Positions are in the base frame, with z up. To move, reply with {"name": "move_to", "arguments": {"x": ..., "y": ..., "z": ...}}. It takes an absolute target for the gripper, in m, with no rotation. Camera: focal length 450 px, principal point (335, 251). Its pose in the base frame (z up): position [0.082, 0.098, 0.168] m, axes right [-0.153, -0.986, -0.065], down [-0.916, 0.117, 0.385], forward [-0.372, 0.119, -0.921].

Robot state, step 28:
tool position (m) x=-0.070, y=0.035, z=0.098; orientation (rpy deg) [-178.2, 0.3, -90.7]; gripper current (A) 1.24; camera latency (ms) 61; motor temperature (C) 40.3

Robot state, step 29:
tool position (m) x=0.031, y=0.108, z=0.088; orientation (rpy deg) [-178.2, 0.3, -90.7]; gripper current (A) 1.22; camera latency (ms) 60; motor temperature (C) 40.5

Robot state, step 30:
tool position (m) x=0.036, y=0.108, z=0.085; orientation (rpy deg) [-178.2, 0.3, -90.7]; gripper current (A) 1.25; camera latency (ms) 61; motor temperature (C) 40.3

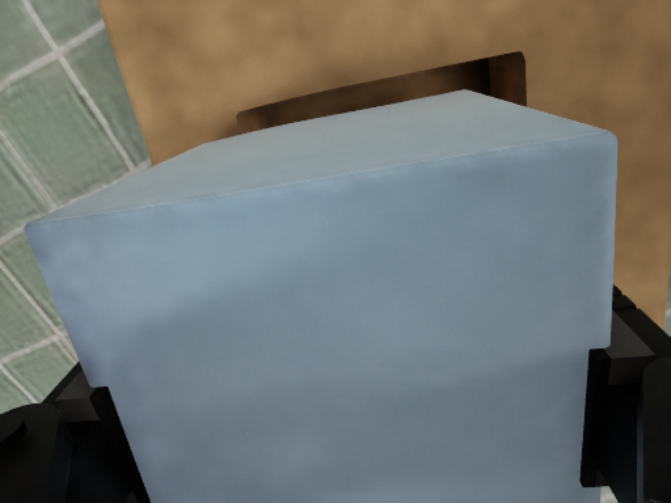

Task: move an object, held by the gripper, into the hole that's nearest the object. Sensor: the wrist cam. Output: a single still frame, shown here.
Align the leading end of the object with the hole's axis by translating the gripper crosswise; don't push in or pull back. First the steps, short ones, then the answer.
Now at x=0.036, y=0.108, z=0.085
Move by x=0.004, y=-0.012, z=0.000
x: 0.036 + 0.004 = 0.040
y: 0.108 - 0.012 = 0.096
z: 0.085 + 0.000 = 0.085
So: {"name": "move_to", "arguments": {"x": 0.040, "y": 0.096, "z": 0.085}}
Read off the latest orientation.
[-178.2, 0.3, -90.7]
